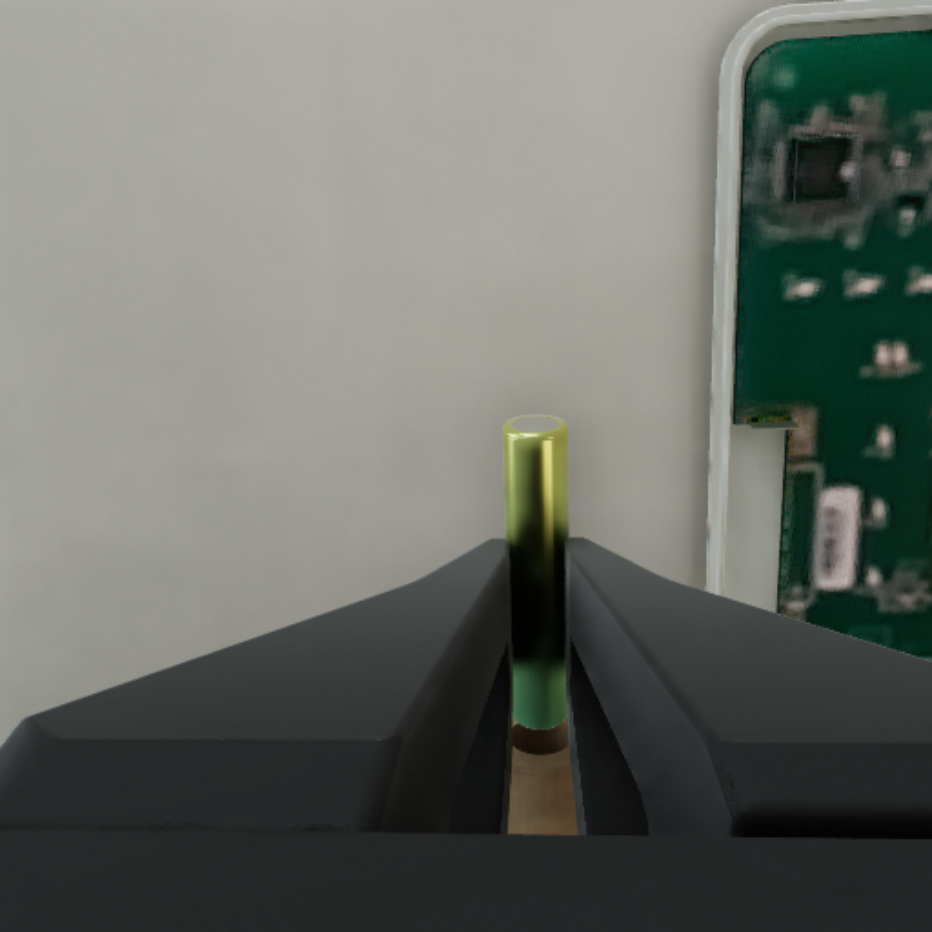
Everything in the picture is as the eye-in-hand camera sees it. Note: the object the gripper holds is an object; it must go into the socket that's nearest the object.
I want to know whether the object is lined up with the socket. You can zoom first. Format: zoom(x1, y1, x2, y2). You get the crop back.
zoom(370, 532, 770, 932)
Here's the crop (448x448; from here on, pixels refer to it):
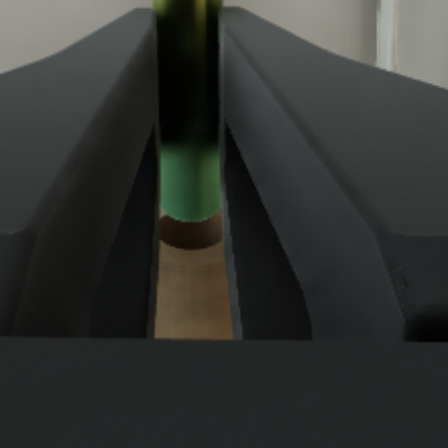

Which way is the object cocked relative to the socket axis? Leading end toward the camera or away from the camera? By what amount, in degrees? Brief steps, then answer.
Leading end at (190, 208)
20 mm back along its center line: (188, 60)
If it were straight, that would be at (185, 54)
The difference has a component of 6.3 px toward the camera
At about 3.7 px/mm, that's 6.3 / 3.7 = 1.7 mm
Its back end leans asin(1.7 / 20) = 5° that way, so its leading end points away from the camera
Answer: away, 5 deg

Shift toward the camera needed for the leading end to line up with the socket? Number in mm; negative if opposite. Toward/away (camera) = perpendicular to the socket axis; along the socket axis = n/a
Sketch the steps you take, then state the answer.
Leading end at (190, 208), socket at (191, 228)
Gap along the axis ≈ 6.2 mm
Pushed straight in, it lands at (192, 253)
Its miss has a component of 24.9 px toward the camera
Scale that way ≈ 4.8 px/mm
Offset = 24.9 / 4.8 = 5.2 mm
Answer: -5.2
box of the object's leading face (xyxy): [158, 188, 223, 229]
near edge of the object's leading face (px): (191, 229)
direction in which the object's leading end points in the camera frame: [0.04, 0.93, 0.37]
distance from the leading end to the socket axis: 5.2 mm
